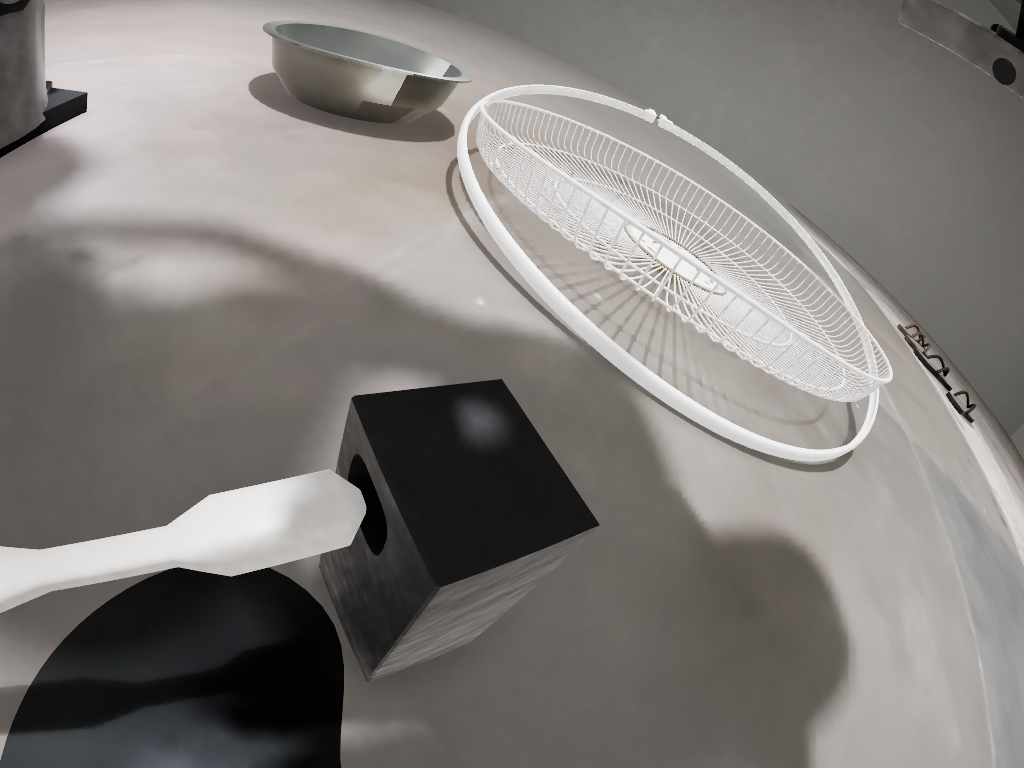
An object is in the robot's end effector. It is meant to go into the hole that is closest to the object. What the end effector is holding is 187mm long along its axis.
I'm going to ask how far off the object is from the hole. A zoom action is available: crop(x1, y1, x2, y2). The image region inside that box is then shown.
crop(90, 240, 490, 640)
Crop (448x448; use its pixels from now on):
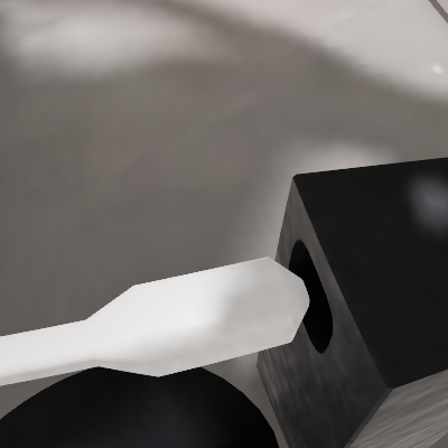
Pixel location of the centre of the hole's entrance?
(308, 297)
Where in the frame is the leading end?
(304, 293)
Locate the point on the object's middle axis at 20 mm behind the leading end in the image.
(172, 325)
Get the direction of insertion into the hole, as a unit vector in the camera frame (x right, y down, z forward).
[0.79, -0.10, 0.61]
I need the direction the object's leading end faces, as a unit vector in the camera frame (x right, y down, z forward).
[0.81, -0.15, 0.57]
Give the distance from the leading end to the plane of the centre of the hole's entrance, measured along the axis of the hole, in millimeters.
2.3
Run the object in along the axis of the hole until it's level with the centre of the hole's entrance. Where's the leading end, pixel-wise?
(318, 290)
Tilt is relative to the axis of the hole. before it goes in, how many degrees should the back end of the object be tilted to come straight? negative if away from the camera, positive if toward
+4°
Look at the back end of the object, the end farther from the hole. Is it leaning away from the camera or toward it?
Away
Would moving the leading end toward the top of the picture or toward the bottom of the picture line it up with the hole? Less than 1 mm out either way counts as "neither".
neither
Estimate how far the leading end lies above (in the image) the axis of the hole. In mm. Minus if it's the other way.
0.7
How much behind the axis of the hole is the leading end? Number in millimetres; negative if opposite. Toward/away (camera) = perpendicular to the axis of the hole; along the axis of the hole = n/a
-5.6
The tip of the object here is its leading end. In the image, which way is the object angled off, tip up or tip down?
Tip up
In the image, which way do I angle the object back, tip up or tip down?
Tip down
